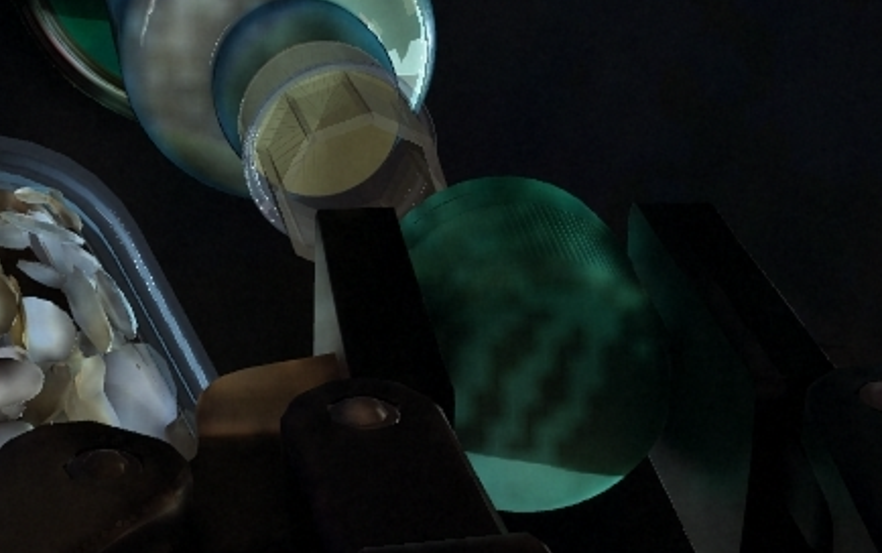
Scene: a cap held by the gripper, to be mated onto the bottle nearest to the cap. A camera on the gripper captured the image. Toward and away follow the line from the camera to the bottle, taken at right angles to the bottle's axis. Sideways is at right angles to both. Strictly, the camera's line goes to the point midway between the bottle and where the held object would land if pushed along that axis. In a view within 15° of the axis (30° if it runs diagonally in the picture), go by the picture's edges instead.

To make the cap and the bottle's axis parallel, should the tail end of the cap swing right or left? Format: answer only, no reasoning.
right
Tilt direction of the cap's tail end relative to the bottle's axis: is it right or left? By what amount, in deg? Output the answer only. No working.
left, 5 degrees
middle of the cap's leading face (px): (494, 292)
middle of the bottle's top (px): (363, 197)
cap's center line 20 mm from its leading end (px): (535, 390)
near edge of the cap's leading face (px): (434, 192)
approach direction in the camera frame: [-0.11, -0.32, 0.94]
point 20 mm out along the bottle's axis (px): (399, 260)
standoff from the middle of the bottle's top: 34.9 mm
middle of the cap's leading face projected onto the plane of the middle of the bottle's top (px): (416, 176)
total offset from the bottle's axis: 6.7 mm
